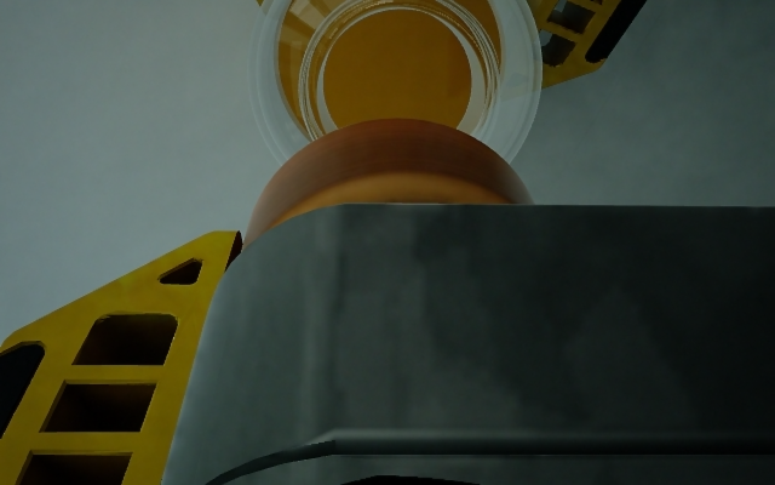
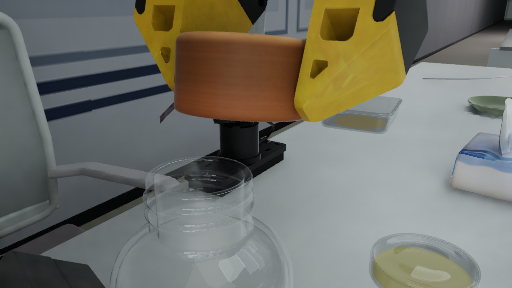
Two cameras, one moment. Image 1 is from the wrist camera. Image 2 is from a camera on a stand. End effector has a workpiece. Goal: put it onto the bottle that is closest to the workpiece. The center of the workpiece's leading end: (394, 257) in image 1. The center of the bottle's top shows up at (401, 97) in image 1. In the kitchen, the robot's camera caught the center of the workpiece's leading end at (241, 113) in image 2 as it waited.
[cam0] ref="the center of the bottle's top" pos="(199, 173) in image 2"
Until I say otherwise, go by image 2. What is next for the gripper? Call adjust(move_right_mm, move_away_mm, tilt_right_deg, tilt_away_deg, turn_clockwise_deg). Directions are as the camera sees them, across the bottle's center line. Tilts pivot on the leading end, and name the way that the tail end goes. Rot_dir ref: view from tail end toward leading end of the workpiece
adjust(-15.4, -19.5, -4, -8, 0)
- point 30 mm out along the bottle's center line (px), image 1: (409, 122)
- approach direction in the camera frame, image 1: [-0.02, -0.29, 0.96]
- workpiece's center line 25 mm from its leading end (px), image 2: (245, 44)
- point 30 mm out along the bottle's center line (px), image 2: (195, 84)
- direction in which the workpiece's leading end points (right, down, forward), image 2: [-0.06, 0.98, 0.18]
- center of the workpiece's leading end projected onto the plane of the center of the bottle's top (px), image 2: (241, 152)
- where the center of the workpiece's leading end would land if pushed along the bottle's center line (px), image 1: (391, 232)

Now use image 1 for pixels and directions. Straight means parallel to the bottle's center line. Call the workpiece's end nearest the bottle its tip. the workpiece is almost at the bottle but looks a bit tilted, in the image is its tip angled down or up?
its tip is angled up.

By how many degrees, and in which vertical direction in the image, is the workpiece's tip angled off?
9° up

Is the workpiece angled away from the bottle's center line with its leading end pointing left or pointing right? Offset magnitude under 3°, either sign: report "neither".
neither
